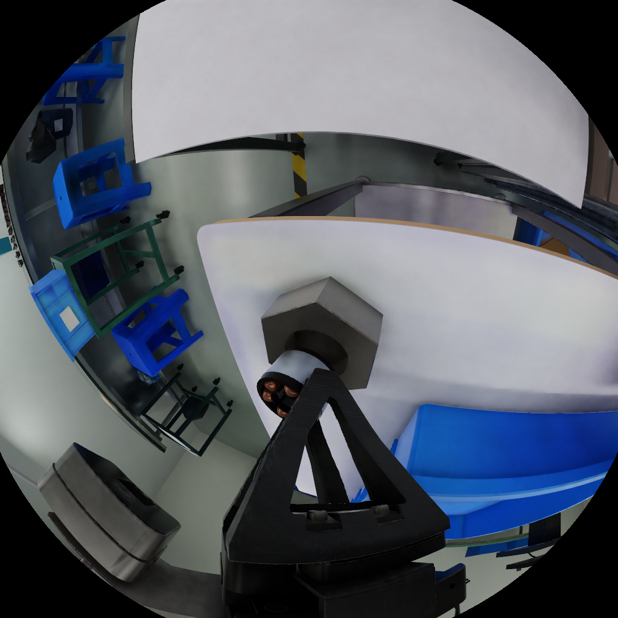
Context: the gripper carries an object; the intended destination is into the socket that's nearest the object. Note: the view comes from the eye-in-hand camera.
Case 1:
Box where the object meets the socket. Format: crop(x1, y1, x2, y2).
crop(260, 300, 400, 440)
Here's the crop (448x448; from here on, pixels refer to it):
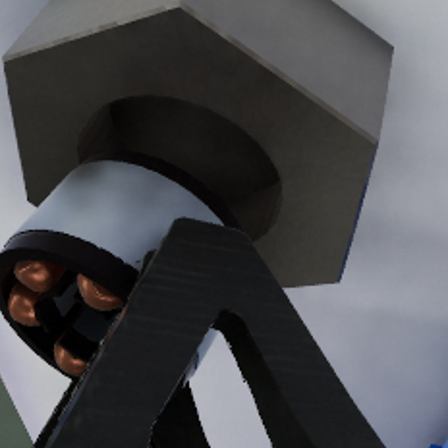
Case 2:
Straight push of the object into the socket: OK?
No. Tilt the object's tail end 9° to the right, pivoting on its leading end. Shift the object 2 mm toward the viewer. Then guide it straight in.
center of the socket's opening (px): (176, 180)
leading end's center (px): (155, 232)
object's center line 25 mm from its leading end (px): (78, 337)
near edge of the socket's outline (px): (208, 108)
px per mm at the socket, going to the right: 5.6
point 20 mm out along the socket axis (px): (137, 265)
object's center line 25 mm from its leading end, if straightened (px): (100, 350)
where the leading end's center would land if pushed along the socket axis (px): (176, 188)
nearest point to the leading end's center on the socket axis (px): (156, 224)
